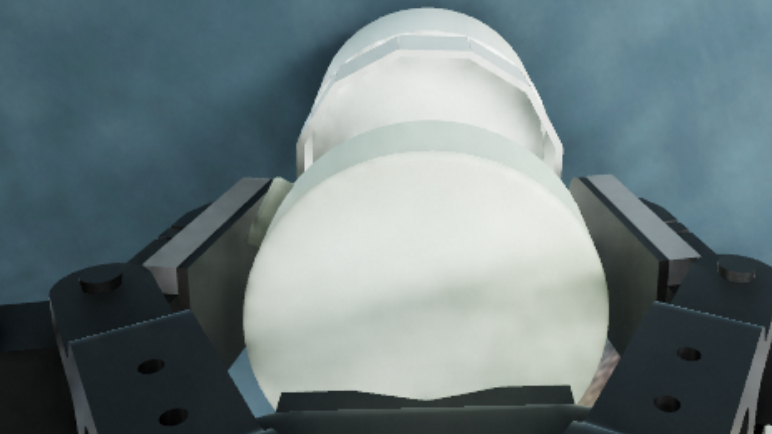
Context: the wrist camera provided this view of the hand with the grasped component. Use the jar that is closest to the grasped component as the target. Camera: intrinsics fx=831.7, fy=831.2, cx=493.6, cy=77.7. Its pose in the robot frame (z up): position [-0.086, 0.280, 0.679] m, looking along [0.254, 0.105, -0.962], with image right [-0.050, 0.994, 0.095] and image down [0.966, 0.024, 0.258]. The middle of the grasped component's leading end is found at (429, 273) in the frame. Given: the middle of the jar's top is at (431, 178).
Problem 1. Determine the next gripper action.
Move the grasped component 1.1 mm to the right and 6.6 mm toward the viewer. Then guide it straight on.
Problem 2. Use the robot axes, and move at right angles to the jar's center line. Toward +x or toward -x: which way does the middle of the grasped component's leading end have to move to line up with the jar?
-x
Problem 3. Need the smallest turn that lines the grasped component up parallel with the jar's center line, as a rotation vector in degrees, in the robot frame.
[-1, 0, 0]
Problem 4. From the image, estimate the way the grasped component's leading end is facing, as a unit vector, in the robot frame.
[0.00, 0.02, -1.00]
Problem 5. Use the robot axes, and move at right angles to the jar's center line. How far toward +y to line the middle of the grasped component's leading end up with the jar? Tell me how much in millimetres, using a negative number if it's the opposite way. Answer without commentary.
0.6
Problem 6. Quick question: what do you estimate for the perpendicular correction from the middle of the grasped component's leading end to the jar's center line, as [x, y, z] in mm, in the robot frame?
[-6.7, 0.6, 0.0]
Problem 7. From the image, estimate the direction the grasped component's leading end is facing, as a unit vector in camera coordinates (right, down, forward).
[-0.07, -0.25, 0.96]
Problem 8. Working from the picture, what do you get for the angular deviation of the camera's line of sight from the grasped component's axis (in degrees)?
28
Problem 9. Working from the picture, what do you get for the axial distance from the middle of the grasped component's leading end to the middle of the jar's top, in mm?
25.2
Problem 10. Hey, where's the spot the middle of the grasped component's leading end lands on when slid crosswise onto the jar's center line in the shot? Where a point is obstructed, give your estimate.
(434, 236)
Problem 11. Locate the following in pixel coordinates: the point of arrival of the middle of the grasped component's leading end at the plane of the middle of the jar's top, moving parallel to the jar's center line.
(426, 210)
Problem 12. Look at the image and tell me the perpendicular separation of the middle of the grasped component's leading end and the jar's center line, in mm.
6.7
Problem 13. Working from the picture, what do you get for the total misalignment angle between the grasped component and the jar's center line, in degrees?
1
